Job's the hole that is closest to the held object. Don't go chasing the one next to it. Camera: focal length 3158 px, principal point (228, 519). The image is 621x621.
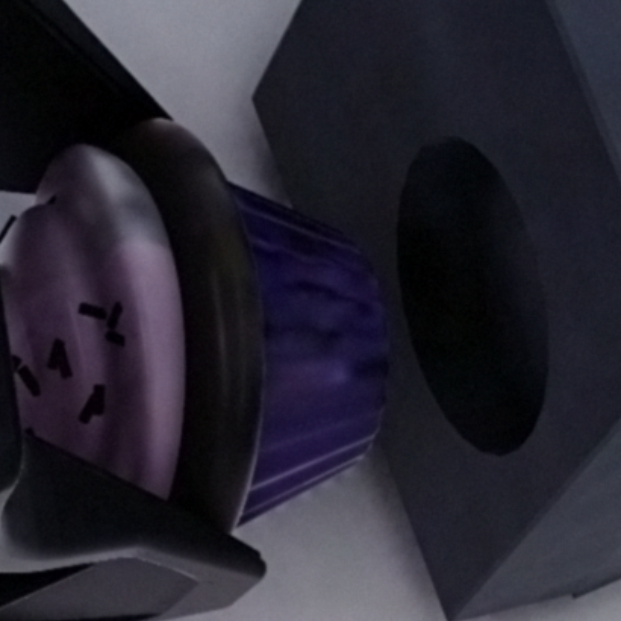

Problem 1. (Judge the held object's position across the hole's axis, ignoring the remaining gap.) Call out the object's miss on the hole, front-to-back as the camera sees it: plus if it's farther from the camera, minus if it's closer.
-3.4 mm
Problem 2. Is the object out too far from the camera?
No
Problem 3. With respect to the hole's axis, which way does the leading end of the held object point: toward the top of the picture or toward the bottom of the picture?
down
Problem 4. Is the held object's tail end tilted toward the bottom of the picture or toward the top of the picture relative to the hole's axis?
up
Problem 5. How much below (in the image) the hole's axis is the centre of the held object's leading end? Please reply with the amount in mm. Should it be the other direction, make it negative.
3.4
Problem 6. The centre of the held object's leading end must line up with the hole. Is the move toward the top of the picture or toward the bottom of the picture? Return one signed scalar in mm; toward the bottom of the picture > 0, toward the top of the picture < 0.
-3.4
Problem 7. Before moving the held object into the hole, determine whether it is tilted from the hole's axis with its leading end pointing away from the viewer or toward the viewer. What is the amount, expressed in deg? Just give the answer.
1° away
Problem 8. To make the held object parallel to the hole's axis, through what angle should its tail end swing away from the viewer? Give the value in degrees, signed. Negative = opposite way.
1
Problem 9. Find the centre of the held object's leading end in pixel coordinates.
(346, 350)
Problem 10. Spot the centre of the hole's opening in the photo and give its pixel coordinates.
(469, 296)
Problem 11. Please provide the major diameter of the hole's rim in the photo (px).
326
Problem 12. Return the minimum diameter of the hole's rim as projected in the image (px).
141
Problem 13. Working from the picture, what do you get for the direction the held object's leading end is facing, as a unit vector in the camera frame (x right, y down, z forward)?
[0.93, -0.05, 0.36]
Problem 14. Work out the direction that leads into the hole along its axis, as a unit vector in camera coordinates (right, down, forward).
[0.91, -0.21, 0.35]
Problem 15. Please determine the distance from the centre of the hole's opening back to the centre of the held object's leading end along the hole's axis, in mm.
19.6
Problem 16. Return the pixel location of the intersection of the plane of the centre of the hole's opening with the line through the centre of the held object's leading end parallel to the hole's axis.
(486, 320)
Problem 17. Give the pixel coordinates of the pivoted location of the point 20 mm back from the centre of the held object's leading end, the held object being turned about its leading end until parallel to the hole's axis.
(197, 381)
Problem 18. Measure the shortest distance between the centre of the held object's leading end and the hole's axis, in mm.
4.8
